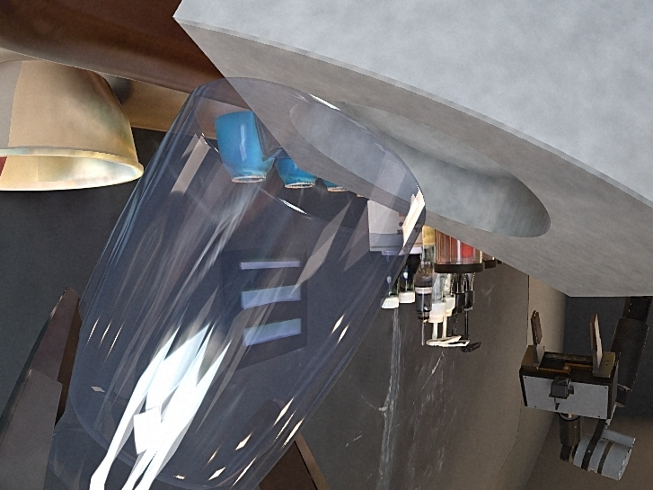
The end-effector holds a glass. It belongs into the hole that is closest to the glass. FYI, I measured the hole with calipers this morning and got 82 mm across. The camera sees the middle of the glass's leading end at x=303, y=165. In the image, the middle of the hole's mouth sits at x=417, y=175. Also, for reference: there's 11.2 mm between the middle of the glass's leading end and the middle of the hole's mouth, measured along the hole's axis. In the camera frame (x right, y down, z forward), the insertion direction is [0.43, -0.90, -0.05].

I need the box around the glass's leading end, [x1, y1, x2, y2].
[190, 74, 427, 234]

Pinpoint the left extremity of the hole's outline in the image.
x=290, y=117

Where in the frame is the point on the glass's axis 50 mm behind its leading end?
x=219, y=316

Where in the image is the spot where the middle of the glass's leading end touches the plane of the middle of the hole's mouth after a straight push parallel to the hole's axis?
x=318, y=132

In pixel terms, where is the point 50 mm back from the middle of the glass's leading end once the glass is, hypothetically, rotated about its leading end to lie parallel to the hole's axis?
x=230, y=318

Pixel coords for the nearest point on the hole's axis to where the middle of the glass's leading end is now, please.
x=402, y=210

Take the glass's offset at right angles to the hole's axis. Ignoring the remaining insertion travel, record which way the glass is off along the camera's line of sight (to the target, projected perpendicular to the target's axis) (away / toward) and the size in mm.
Away, 2.7 mm

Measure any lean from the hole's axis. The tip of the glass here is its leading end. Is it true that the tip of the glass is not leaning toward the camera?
Yes

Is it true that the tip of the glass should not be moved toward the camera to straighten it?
No
